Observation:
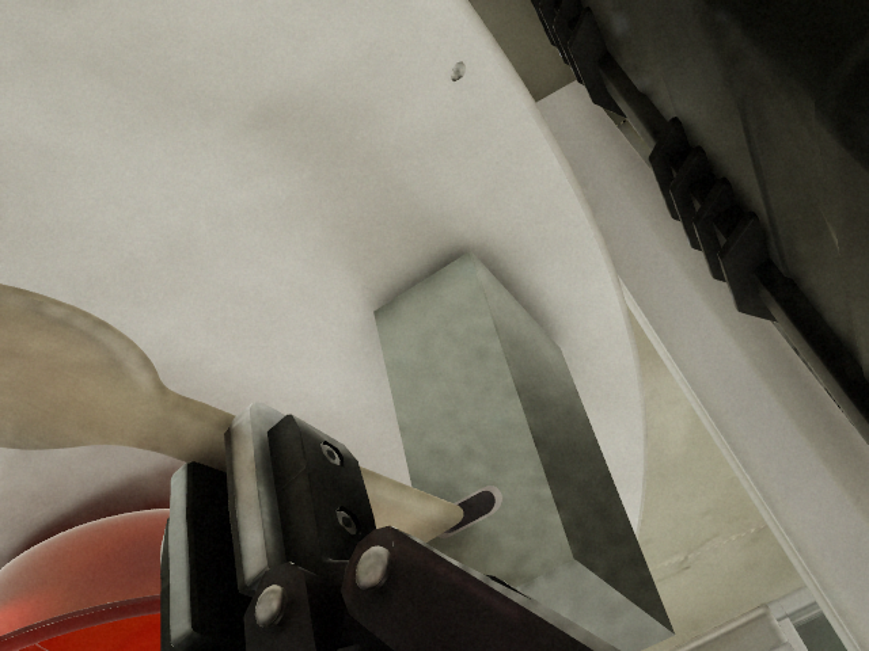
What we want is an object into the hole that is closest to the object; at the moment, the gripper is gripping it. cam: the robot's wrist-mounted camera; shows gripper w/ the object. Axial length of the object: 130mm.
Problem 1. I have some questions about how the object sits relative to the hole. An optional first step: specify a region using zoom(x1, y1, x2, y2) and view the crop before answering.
zoom(330, 470, 490, 630)
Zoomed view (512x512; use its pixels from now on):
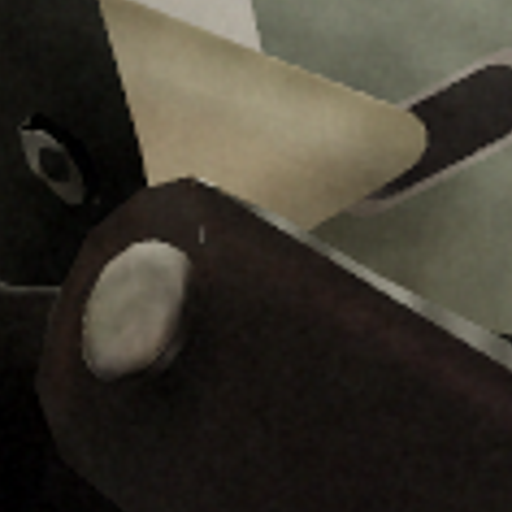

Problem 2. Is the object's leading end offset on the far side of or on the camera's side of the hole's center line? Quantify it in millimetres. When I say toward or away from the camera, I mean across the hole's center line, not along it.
far side, 3 mm

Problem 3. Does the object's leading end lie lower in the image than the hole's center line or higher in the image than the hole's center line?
lower
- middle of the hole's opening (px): (437, 131)
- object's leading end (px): (355, 177)
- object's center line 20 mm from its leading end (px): (176, 112)
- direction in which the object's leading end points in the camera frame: [0.59, 0.37, 0.71]
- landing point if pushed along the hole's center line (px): (363, 182)
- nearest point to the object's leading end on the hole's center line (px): (429, 126)
